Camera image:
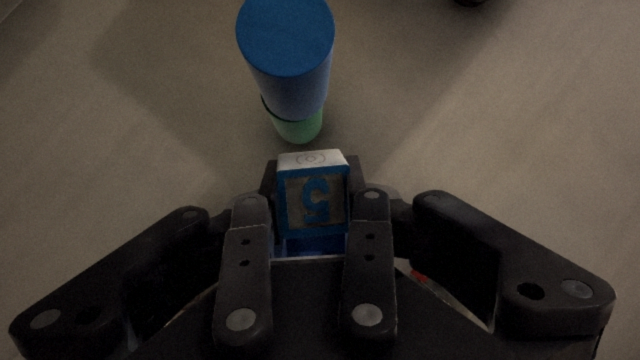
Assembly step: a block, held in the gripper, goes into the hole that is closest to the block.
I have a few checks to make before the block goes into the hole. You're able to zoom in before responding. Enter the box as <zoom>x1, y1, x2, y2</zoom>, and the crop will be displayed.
<zoom>270, 150, 450, 330</zoom>
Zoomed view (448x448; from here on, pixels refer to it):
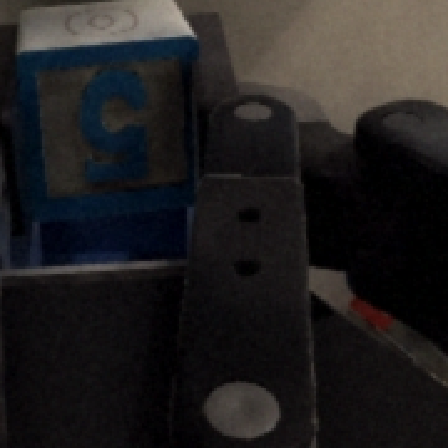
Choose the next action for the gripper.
Swing the block's tail end 3 deg right and 13 deg towards the camera, pivoting on its leading end. Roll it 4 deg clockwise, as seen from its tail end. Move the block 2.6 mm away from the camera. Then slide it straight in.
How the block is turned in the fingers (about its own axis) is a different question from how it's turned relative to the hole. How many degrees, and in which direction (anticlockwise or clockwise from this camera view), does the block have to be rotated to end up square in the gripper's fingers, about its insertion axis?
5°, clockwise
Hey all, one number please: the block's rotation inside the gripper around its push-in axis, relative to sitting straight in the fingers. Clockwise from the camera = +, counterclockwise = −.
-5°
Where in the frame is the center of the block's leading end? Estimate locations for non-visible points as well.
(113, 179)
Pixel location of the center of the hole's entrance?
(113, 235)
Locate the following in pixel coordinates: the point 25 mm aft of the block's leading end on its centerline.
(102, 47)
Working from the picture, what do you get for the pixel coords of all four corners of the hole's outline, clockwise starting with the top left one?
(36, 187), (187, 183), (201, 290), (26, 295)
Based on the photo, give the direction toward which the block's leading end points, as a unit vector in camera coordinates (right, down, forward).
[0.07, 0.95, 0.30]
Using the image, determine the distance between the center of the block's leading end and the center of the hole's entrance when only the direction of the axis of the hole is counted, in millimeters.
14.9 mm
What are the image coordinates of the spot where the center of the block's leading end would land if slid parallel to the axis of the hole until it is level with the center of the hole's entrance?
(115, 243)
